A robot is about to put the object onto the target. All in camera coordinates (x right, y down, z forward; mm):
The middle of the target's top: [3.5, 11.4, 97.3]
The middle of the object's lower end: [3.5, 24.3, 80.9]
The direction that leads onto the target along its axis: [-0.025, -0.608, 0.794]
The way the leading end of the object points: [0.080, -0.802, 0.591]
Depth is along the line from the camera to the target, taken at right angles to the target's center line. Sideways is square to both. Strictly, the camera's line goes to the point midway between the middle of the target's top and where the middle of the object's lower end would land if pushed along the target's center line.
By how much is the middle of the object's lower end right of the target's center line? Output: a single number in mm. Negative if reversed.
-1
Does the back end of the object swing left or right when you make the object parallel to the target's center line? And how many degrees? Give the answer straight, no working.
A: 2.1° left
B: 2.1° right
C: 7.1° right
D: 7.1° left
C
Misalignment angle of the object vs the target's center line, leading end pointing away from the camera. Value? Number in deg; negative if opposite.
-15.8
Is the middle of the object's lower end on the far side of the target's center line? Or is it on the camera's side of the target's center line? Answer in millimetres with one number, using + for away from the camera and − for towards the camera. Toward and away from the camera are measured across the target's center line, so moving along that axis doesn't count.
0
